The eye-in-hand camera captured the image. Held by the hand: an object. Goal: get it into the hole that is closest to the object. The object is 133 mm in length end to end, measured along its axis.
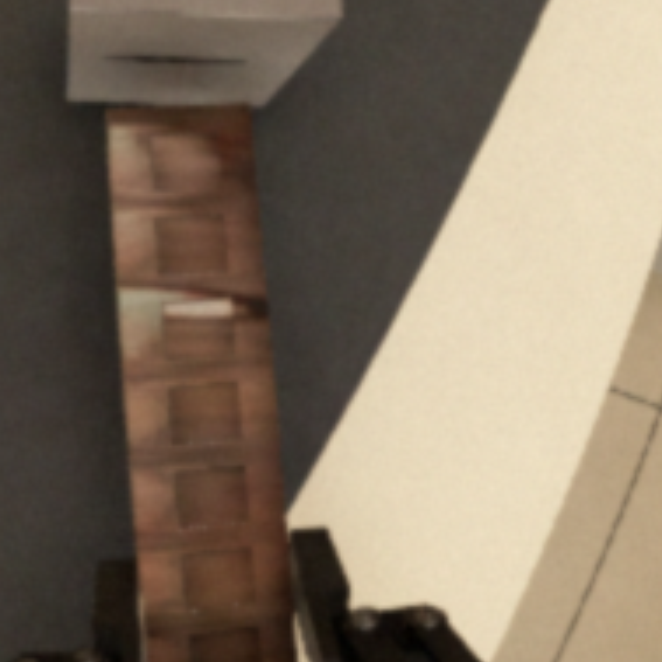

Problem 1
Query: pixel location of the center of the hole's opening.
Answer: (177, 60)
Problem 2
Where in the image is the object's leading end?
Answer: (177, 106)
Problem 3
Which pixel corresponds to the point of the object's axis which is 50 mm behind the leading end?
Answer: (197, 367)
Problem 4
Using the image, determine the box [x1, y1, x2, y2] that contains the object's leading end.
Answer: [105, 102, 249, 109]
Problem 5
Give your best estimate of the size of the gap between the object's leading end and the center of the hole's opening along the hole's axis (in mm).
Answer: 8.5 mm
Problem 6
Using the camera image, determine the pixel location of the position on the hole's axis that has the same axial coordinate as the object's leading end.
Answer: (177, 103)
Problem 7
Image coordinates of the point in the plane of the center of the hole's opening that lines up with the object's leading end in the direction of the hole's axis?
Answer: (178, 63)
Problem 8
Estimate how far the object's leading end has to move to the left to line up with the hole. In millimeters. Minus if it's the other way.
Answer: 0.1
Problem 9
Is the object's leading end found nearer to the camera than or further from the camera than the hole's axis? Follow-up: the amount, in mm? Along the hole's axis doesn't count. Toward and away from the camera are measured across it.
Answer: Can't tell exactly from this view: probably between 3.0 mm nearer and 8.0 mm further. I'd look again from closer, or from another side.
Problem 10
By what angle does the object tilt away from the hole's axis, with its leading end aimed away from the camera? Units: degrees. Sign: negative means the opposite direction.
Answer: 1
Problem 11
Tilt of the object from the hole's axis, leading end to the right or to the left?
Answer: left
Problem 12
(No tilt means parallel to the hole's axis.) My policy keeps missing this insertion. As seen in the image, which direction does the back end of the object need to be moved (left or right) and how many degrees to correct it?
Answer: Left, 4 degrees
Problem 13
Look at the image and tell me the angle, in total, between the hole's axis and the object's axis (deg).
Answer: 5 degrees
